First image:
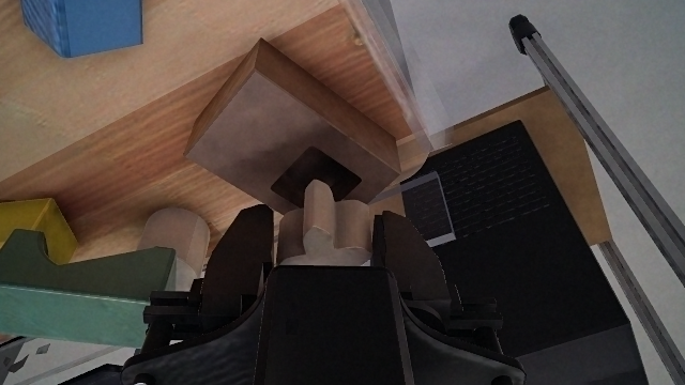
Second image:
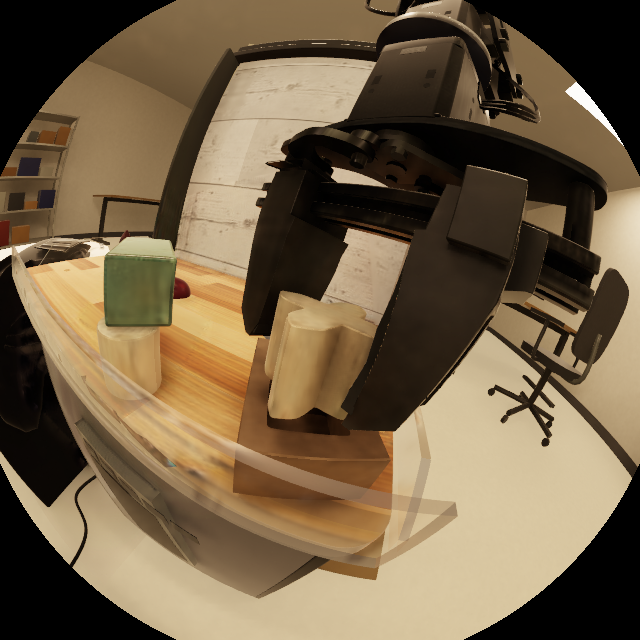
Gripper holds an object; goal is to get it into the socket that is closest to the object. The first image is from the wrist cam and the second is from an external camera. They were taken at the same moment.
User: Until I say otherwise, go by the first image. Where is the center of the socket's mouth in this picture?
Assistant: (315, 184)
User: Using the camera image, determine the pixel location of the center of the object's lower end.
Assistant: (323, 214)
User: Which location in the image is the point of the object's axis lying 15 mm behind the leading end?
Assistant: (323, 242)
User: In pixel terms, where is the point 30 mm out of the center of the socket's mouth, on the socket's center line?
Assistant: (314, 239)
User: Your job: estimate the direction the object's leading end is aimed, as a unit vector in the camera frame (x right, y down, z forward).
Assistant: [-0.02, -0.63, 0.78]
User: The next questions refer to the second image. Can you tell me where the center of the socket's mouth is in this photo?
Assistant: (307, 405)
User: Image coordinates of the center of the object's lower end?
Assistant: (309, 391)
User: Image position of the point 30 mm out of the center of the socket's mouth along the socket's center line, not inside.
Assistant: (333, 324)
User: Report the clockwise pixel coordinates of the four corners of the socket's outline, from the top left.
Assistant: (269, 378), (336, 388), (351, 436), (266, 427)
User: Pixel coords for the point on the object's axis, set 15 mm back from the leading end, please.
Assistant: (323, 346)
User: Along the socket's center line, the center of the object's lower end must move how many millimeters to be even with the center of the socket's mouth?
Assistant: 10.6 mm
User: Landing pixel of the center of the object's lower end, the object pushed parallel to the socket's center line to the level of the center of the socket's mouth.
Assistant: (300, 417)
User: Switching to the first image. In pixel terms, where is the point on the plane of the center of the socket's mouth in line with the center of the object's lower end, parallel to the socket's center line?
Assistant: (323, 196)
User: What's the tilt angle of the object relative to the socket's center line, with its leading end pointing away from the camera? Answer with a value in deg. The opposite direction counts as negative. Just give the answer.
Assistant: -1
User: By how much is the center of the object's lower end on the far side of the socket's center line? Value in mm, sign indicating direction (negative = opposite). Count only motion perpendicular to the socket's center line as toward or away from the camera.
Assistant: 5.7
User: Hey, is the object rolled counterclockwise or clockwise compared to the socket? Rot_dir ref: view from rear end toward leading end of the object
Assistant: Counterclockwise
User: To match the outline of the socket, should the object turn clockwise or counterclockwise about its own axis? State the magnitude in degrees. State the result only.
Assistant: 7 deg clockwise
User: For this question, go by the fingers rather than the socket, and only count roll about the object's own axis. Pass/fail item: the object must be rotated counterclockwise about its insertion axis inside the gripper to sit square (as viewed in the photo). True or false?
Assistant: True
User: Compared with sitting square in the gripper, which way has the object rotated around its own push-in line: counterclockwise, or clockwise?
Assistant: It has rotated clockwise, by 31 degrees.
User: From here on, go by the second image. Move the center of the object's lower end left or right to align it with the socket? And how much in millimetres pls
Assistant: 0.7 mm right
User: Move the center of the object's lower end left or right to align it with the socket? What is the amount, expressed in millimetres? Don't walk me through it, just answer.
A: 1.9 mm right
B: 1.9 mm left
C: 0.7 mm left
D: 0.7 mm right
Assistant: D
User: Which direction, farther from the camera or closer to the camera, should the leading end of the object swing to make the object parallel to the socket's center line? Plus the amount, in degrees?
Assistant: 0 deg
